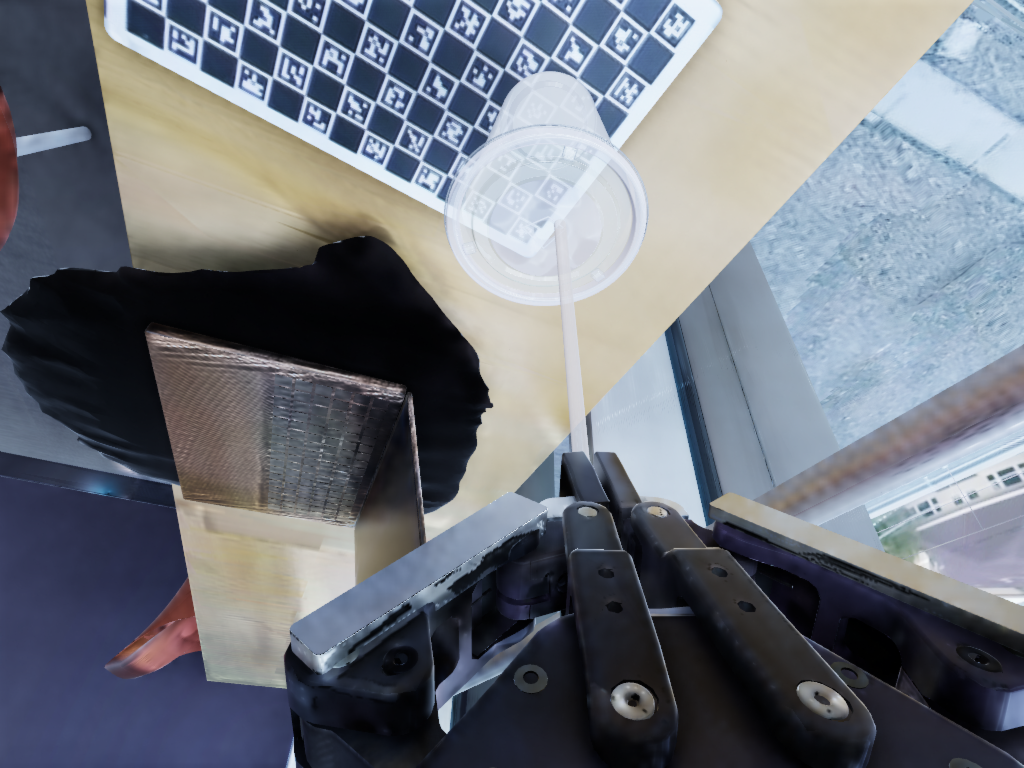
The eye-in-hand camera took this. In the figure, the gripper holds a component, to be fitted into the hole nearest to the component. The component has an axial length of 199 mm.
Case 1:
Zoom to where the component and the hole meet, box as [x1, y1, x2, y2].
[490, 170, 610, 290]
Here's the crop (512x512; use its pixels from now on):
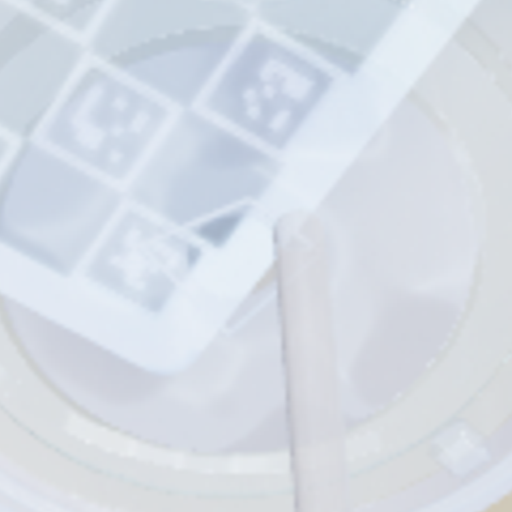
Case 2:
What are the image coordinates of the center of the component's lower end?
(298, 230)
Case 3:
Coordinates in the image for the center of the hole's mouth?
(225, 267)
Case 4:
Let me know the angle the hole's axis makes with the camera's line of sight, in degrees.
34.0
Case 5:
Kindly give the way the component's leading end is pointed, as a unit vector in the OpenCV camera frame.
[-0.01, -0.83, 0.56]
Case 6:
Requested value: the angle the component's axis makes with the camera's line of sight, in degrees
38.8
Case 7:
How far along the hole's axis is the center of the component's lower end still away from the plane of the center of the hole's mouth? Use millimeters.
4 mm
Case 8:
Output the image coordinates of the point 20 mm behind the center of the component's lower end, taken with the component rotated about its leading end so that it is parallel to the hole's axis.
(303, 336)
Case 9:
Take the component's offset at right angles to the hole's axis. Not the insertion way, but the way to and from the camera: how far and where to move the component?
7 mm farther from the camera
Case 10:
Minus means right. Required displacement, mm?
9 mm
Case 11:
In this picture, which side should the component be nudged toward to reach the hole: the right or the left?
It should be nudged toward the left.
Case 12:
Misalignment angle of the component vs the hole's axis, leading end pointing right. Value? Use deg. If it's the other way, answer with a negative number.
-1.6
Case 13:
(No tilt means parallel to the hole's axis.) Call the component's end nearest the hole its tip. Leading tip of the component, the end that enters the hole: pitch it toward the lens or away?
Away
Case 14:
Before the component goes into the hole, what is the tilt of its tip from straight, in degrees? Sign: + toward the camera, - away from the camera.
+5.5°
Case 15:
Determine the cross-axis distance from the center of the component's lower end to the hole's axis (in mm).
11
